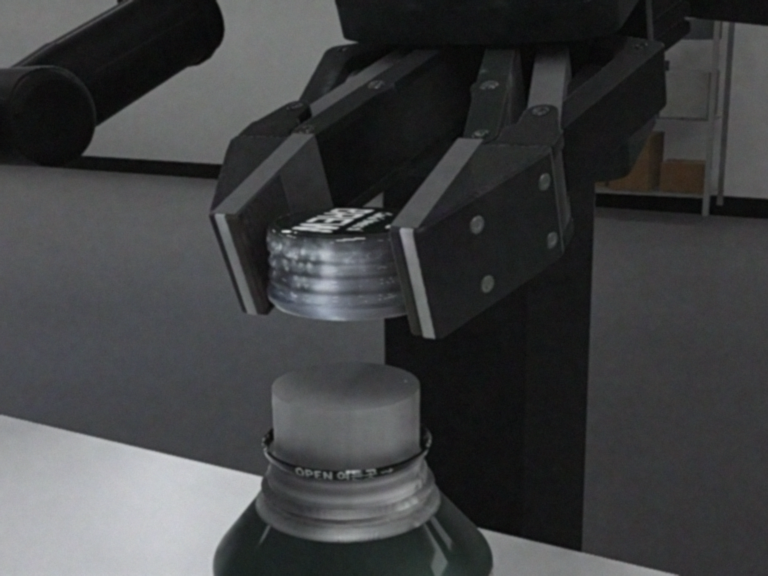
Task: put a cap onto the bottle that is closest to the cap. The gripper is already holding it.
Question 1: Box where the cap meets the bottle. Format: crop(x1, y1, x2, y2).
crop(140, 110, 480, 450)
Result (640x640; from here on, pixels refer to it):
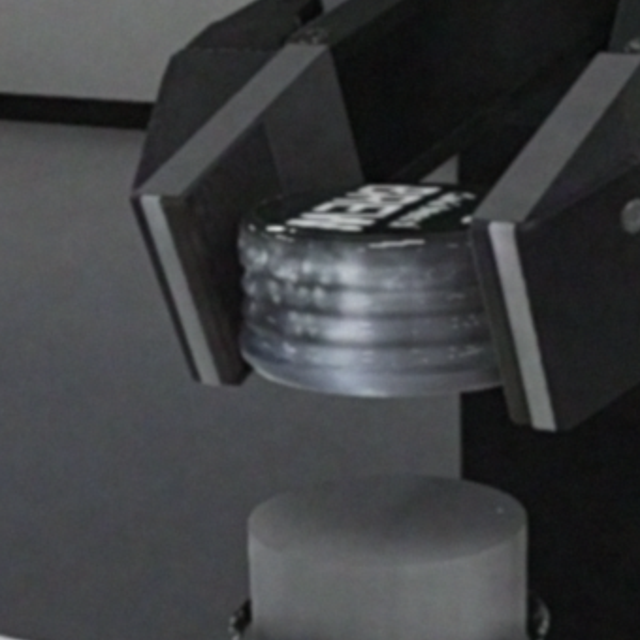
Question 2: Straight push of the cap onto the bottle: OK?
Not yet. Shift the cap 2.3 mm left. Then guide it straight on.
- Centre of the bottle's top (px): (387, 517)
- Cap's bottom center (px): (403, 355)
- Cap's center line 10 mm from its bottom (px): (401, 273)
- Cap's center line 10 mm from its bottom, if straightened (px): (401, 273)
